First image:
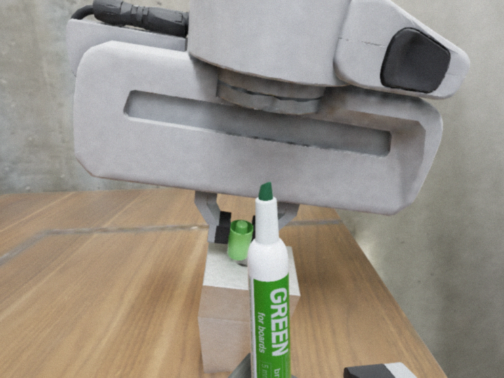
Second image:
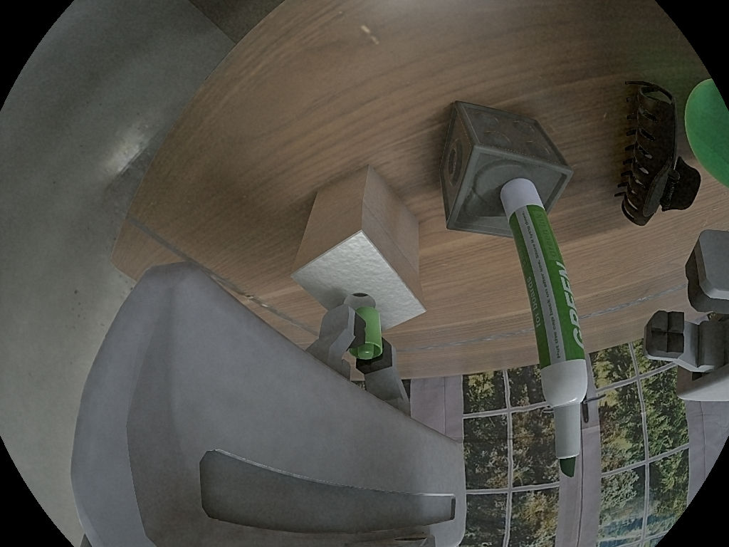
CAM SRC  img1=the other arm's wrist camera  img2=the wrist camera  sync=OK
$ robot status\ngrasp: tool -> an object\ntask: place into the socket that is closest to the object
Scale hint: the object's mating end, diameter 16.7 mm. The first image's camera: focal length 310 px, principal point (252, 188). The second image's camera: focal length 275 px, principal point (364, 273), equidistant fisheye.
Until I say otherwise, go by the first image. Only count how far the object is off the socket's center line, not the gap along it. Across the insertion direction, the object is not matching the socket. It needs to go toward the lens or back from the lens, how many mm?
Back from the lens, 1.2 mm.
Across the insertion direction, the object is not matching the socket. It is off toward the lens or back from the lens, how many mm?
Toward the lens, 1.2 mm.
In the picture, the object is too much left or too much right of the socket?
Too much left
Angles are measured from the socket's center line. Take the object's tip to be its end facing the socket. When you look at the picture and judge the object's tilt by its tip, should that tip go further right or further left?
The tip should go further left.
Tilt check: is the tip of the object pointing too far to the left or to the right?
right
